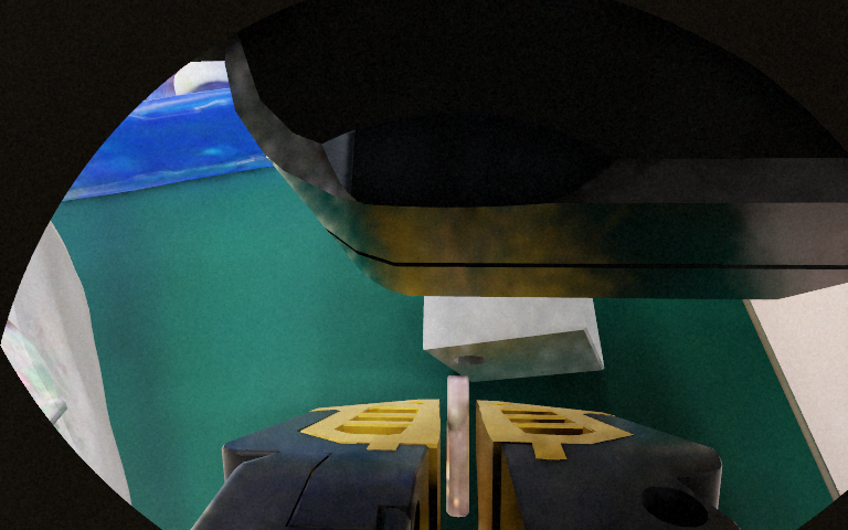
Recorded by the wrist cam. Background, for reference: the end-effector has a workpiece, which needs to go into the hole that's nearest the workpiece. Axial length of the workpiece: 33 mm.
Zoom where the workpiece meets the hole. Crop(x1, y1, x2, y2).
crop(360, 310, 570, 520)
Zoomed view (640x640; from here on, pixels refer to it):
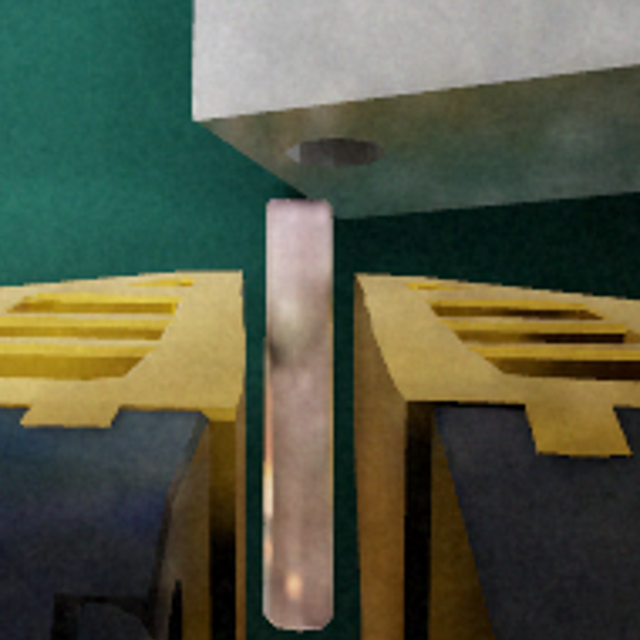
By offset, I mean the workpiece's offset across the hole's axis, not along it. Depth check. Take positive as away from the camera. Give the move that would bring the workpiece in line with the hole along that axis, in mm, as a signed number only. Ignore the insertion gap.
-2.4
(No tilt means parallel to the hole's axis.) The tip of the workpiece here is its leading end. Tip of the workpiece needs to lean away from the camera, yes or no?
Yes
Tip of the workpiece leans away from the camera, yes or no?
No
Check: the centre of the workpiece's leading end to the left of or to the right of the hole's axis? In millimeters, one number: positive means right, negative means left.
-3.3
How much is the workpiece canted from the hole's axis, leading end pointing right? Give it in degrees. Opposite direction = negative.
1.1
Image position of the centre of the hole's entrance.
(336,153)
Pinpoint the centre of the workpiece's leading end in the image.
(299,200)
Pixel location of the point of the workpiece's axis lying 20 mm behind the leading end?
(298,448)
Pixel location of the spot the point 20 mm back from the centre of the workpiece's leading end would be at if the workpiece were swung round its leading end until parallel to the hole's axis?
(302,451)
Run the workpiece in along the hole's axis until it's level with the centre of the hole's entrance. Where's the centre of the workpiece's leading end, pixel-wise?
(298,161)
